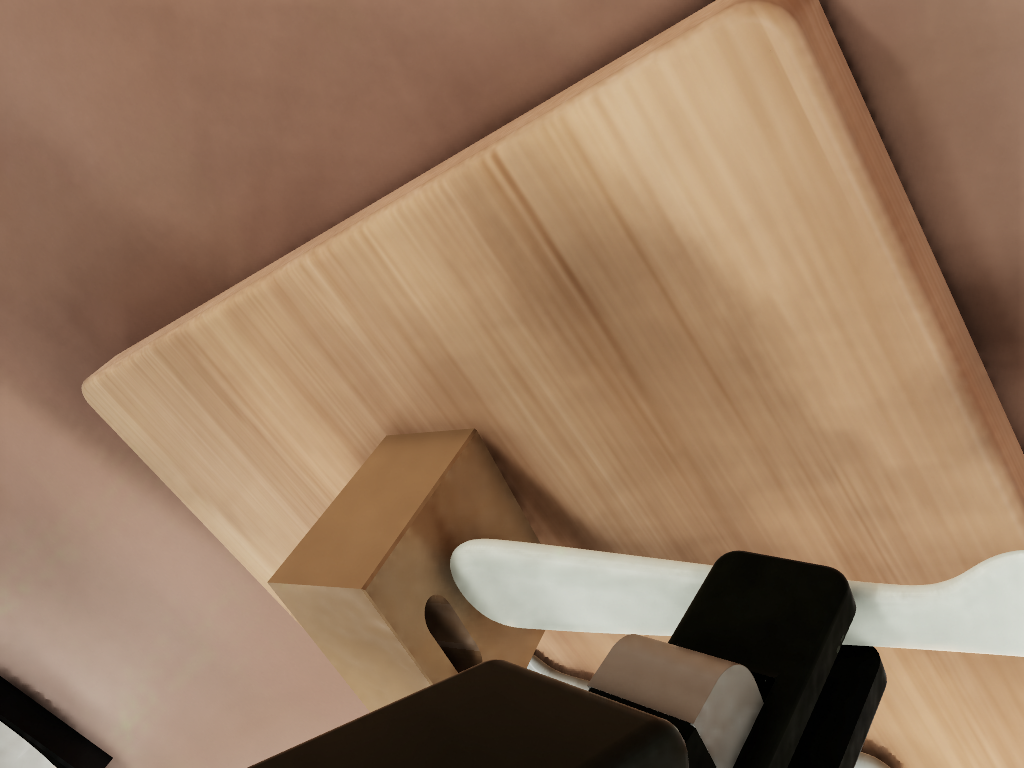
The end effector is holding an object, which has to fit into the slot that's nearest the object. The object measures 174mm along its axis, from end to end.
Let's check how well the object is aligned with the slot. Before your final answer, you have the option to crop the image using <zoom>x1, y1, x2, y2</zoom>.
<zoom>330, 338, 760, 768</zoom>
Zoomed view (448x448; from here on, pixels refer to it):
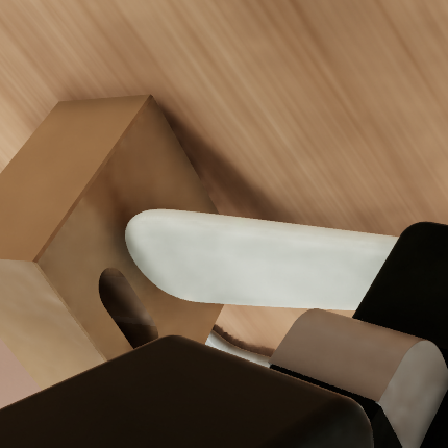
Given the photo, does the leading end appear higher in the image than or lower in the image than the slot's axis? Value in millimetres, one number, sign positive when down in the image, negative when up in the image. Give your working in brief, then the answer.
Leading end at (135, 252), slot at (129, 314)
Gap along the axis ≈ 0.3 mm
Pushed straight in, it lands at (134, 252)
Its miss has a component of 61.4 px up in the image
Scale that way ≈ 5.03 px/mm
Offset = 61.4 / 5.03 = 12.2 mm
=> -12.2
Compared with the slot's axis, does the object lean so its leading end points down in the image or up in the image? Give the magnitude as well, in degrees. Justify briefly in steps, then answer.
Leading end at (135, 252)
50 mm back along its center line: (354, 272)
If it were straight, that would be at (357, 265)
The difference has a component of 7.1 px down in the image
At about 5.94 px/mm, that's 7.1 / 5.94 = 1.2 mm
Its rear end leans asin(1.2 / 50) = 1° that way, so its leading end points up in the image
=> up, 1°
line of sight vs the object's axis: 49°
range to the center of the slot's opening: 18.5 cm
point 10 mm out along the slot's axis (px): (168, 318)
